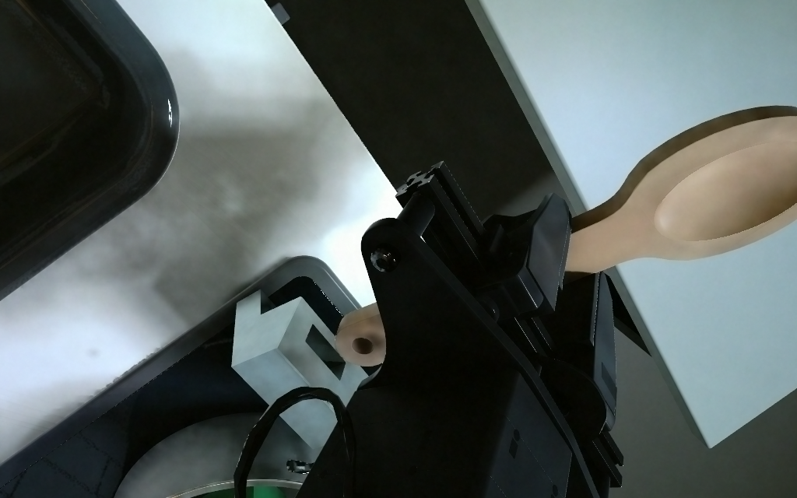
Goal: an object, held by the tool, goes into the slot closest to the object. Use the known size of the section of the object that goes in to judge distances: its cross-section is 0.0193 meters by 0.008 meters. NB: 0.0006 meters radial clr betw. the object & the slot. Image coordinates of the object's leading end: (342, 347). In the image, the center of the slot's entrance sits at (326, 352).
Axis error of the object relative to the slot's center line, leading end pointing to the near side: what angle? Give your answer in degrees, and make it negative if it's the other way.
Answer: 0
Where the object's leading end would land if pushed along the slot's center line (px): (330, 352)
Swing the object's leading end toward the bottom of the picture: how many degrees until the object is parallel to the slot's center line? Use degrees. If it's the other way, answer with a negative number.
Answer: -1
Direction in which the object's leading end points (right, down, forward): [-0.83, 0.40, 0.39]
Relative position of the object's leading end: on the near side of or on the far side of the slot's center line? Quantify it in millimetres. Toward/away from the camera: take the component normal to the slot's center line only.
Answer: 2.1 mm to the far side
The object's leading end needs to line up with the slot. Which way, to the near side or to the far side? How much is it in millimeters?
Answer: 2.1 mm to the near side
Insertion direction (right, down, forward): [-0.83, 0.39, 0.40]
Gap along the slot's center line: 5.6 mm
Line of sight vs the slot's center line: 56°
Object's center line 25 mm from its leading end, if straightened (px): (401, 324)
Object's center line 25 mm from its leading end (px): (401, 322)
